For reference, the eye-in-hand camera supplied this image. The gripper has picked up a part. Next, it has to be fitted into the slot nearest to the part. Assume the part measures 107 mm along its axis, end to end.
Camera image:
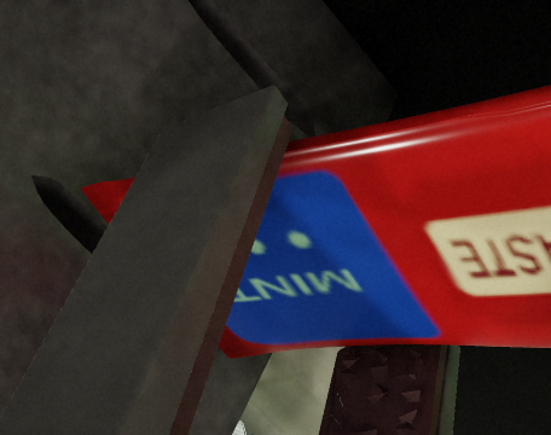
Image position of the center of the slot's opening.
[123, 263]
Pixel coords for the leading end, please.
[159, 278]
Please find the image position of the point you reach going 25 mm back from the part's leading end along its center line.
[263, 265]
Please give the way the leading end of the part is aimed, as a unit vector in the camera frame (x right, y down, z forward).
[-0.69, 0.14, 0.71]
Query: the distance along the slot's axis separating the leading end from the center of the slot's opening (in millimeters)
5.7 mm
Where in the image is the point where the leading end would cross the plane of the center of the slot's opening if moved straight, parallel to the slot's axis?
[142, 281]
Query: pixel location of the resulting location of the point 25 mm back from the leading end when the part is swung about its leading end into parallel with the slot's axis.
[248, 262]
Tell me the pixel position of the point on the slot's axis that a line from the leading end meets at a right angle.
[140, 259]
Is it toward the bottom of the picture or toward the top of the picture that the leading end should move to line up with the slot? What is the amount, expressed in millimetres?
up, 4.1 mm
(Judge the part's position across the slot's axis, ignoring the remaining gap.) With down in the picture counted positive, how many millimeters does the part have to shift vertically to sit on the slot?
-4.1 mm
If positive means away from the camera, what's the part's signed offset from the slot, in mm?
+3.3 mm
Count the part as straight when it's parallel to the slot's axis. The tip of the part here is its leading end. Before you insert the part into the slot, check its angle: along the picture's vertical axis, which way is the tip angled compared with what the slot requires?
Up
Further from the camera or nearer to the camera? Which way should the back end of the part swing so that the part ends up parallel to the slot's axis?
nearer
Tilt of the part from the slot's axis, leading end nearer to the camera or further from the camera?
nearer
